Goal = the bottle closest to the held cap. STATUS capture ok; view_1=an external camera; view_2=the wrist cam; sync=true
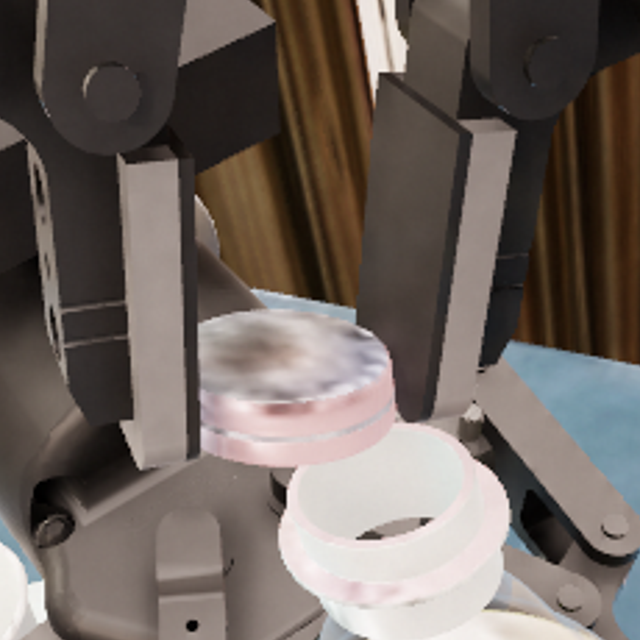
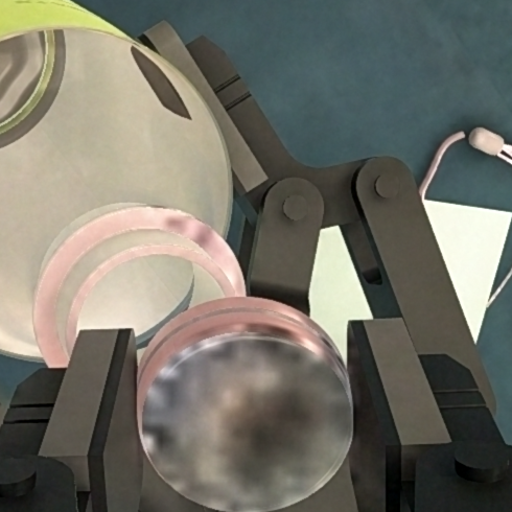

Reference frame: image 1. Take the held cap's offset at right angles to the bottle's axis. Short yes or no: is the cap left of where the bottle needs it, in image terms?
Yes

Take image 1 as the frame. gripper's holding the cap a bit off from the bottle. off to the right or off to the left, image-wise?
to the left

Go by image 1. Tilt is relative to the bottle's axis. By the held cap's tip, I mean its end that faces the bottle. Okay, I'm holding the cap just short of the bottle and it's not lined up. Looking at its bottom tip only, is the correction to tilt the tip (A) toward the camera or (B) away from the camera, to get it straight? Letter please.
B

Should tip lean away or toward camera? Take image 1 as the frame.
away

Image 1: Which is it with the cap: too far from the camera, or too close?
Too far from the camera, 3.6 mm.

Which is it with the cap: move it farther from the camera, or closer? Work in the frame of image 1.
Move it closer to the camera, 3.6 mm.

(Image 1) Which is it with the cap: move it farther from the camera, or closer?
Move it closer to the camera, 3.6 mm.

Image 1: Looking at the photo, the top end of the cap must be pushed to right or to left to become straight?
left
